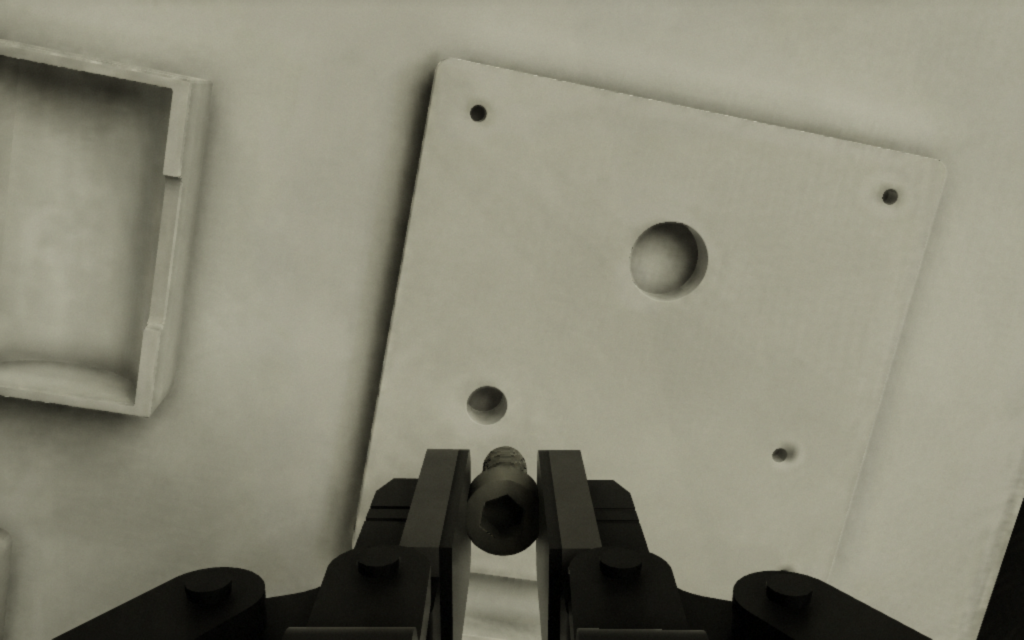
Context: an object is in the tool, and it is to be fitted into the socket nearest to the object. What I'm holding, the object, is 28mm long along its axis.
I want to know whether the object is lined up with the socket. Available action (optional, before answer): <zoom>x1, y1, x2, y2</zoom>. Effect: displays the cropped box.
<zoom>380, 370, 620, 610</zoom>
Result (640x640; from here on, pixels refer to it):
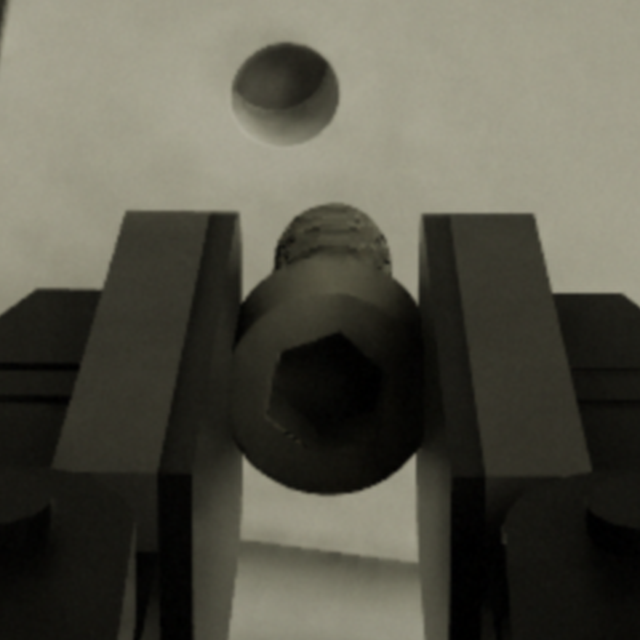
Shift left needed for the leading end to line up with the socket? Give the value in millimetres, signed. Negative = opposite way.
0.6
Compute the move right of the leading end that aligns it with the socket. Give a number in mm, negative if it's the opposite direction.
-0.6
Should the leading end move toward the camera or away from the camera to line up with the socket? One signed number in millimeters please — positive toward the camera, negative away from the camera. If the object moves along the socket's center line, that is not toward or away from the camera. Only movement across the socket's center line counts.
0.5
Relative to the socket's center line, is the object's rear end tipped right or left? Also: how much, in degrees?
left, 5°
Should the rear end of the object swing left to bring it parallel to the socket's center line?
no
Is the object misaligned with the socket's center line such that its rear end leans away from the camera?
no
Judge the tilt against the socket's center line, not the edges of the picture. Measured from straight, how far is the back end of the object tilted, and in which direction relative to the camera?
7°, toward the camera
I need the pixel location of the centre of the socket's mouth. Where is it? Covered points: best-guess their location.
(285, 95)
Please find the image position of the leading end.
(333, 259)
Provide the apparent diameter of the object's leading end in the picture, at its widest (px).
117 px
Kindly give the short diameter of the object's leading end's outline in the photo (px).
112 px
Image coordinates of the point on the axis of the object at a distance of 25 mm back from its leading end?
(328, 380)
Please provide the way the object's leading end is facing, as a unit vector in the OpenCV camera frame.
[0.00, -0.13, 0.99]
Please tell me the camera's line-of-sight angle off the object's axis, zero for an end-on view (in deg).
16°
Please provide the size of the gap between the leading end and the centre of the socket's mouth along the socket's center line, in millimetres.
34.3 mm
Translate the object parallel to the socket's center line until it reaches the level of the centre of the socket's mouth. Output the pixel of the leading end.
(293, 99)
